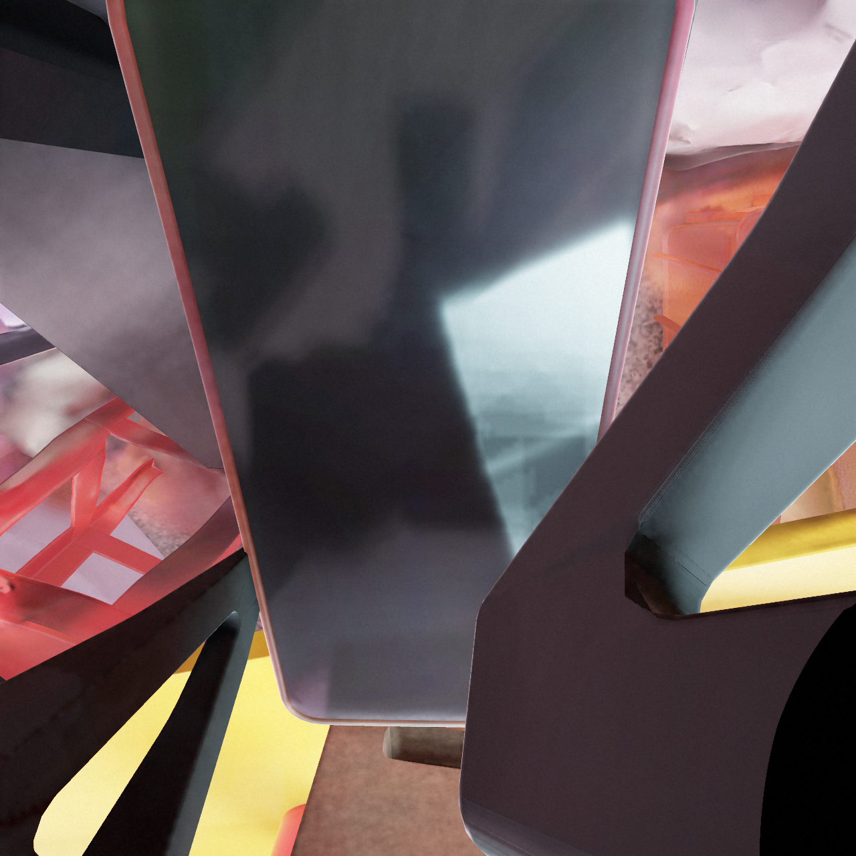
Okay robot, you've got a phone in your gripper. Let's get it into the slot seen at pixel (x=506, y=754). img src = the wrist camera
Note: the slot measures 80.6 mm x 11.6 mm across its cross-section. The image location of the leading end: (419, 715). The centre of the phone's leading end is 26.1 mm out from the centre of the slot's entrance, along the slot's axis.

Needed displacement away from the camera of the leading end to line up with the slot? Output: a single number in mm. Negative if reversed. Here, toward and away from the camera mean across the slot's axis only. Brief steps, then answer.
Leading end at (419, 715), slot at (506, 754)
Gap along the axis ≈ 26.1 mm
Pushed straight in, it lands at (420, 765)
Its miss has a component of 21.6 px towards the camera
Scale that way ≈ 3.46 px/mm
Offset = 21.6 / 3.46 = 6.2 mm
So: 6.2
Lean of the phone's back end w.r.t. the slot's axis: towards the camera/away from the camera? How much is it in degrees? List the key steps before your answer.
If it were straight, the phone would be seen about 31° from end-on
It's seen about 31° from end-on
Its back end leans 31 - 31 = 0°
So: 0°
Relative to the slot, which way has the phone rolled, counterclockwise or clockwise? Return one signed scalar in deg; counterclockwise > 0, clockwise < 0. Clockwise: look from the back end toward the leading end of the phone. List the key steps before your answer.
Across its leading end, its midline runs from (308, 714) to (530, 716)
Matched to the slot, that would run from (311, 702) to (532, 728)
So it's rolled about 6° counterclockwise
So: 6
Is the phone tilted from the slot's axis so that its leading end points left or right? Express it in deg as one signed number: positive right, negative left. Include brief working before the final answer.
Leading end at (419, 715)
50 mm back along its center line: (415, 587)
If it were straight, that would be at (415, 589)
The difference has a component of 0.5 px right
At about 4.11 px/mm, that's 0.5 / 4.11 = 0.1 mm
Its back end leans asin(0.1 / 50) = 0° that way
So: 0
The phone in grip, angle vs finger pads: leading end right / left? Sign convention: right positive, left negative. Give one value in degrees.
1
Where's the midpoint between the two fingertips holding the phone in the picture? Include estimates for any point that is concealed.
(417, 566)
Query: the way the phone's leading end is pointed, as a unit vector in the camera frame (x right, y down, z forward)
[0.01, 0.90, 0.43]
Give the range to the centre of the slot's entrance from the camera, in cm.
18.0 cm
